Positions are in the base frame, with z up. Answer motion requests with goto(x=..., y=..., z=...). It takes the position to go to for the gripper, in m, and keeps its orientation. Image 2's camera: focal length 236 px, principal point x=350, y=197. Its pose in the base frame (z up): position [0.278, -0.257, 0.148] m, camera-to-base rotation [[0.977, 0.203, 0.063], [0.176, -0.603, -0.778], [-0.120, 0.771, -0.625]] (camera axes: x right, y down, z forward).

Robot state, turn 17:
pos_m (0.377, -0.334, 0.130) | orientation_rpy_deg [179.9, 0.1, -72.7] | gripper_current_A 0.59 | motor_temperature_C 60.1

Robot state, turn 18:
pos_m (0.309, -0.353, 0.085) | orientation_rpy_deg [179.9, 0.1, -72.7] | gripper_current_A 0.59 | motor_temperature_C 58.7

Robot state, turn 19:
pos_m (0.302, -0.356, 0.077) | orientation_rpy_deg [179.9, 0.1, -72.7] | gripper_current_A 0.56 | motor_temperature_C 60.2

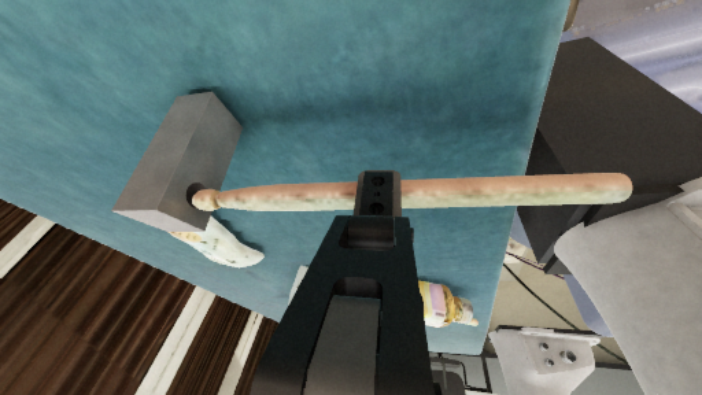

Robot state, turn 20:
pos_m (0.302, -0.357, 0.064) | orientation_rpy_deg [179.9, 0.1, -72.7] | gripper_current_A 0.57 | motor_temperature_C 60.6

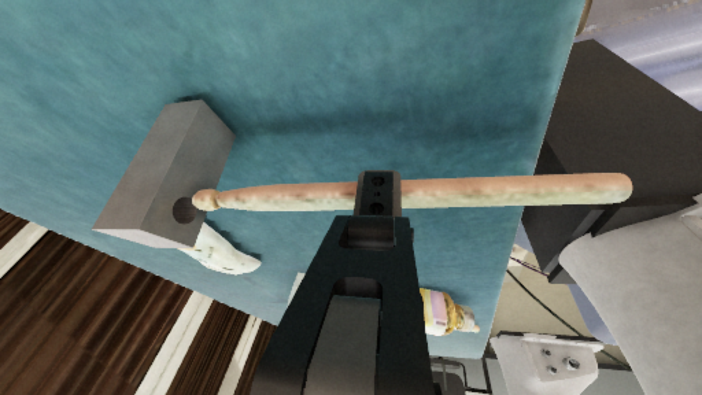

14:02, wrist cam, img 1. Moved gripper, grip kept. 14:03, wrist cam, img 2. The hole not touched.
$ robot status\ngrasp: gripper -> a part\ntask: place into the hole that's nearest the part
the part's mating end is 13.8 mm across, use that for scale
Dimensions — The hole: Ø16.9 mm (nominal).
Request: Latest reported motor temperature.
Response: 60.6 C

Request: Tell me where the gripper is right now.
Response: (0.302, -0.357, 0.064)
